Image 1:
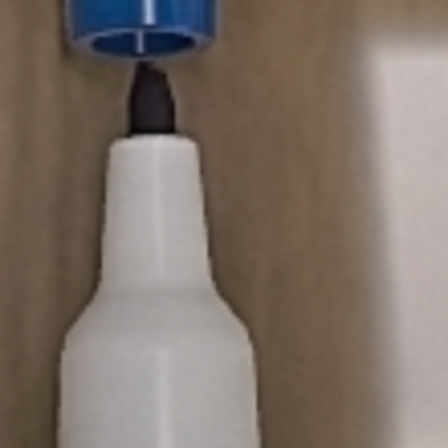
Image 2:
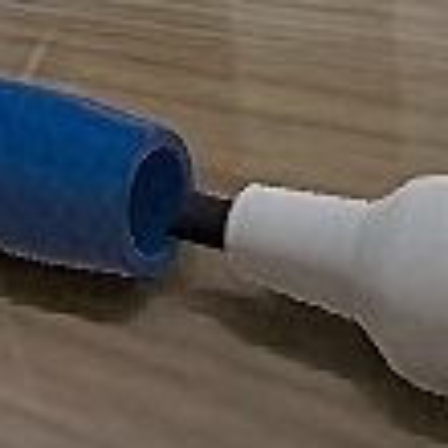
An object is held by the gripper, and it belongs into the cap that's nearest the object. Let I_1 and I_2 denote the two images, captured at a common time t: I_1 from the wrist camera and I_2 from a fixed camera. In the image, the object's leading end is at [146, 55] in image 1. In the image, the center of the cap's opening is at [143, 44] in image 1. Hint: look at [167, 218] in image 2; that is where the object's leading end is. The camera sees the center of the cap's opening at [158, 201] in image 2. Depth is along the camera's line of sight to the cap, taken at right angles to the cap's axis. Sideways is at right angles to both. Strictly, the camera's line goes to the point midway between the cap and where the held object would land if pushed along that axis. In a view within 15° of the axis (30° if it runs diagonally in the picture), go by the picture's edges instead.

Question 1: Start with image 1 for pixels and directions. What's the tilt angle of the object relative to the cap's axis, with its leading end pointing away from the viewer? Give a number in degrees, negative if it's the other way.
0
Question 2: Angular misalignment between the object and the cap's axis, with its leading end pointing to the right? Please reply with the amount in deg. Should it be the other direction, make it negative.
0
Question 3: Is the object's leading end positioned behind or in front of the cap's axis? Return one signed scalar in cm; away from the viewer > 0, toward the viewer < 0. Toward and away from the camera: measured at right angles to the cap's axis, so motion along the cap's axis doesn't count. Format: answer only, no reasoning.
0.2
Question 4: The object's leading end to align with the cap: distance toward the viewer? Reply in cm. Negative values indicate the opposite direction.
0.2
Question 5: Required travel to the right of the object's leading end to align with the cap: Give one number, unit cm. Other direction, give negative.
0.0
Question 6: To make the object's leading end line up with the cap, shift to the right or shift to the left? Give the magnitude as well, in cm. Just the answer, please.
0.0 cm
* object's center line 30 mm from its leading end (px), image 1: [151, 388]
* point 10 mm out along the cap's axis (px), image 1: [144, 147]
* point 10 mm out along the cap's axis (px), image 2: [246, 224]
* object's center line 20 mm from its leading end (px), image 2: [354, 269]
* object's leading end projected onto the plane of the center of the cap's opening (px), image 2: [161, 217]
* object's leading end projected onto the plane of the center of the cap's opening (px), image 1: [146, 48]
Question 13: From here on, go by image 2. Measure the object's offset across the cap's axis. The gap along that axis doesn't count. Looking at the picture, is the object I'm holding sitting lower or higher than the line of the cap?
lower
